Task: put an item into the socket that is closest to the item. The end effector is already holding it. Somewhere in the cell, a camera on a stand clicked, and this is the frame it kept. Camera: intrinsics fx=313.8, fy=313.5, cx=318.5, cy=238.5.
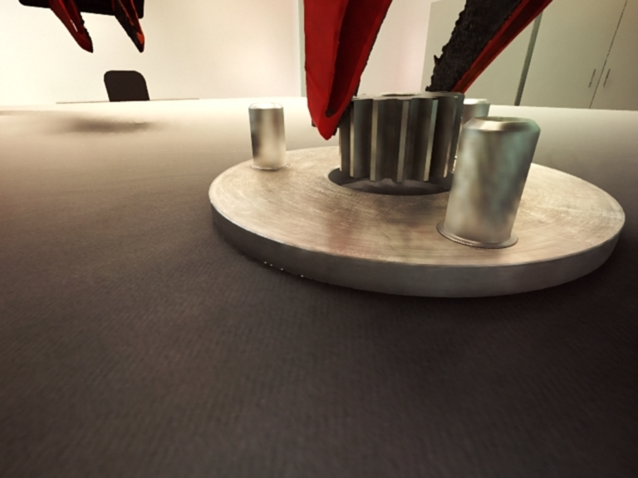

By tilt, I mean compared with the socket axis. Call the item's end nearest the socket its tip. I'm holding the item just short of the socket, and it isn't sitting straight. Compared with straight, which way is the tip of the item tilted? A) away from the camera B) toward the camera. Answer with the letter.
A
